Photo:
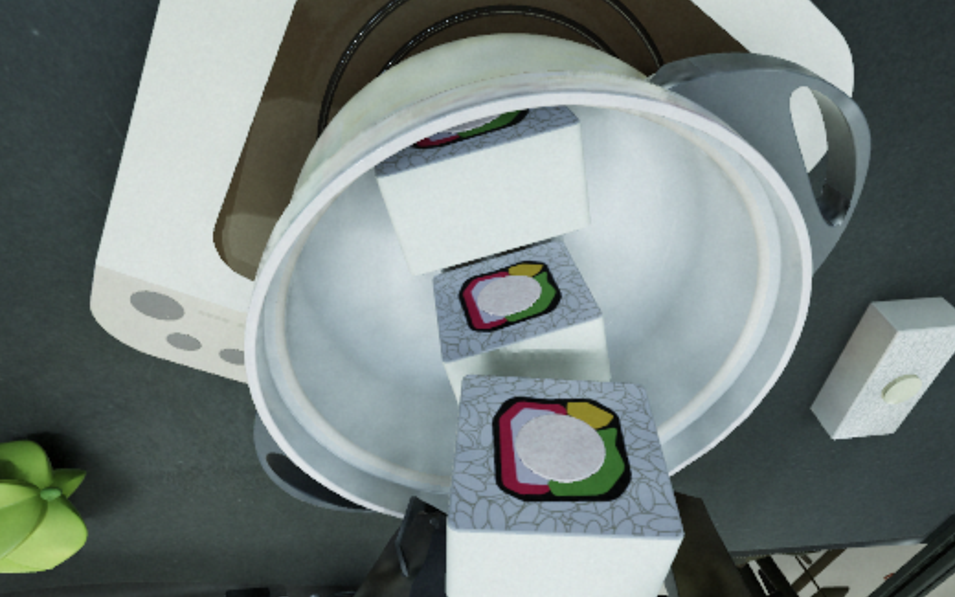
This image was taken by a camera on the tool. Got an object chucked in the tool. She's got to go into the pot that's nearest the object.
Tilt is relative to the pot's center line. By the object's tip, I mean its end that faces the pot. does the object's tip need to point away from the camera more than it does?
no
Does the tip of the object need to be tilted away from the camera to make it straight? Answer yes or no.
no
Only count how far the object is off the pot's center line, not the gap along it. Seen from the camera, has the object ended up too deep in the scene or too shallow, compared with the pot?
Too deep
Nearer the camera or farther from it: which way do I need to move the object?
Nearer the camera.
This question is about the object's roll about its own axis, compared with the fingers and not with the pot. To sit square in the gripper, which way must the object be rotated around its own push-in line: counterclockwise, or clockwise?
It must be rotated counterclockwise, by 16 degrees.
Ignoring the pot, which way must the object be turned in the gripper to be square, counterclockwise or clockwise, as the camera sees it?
It must be turned counterclockwise in the gripper.
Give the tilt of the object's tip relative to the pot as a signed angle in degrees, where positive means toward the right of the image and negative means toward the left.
+8°
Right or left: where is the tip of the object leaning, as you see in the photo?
right
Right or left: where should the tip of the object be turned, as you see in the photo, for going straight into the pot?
left
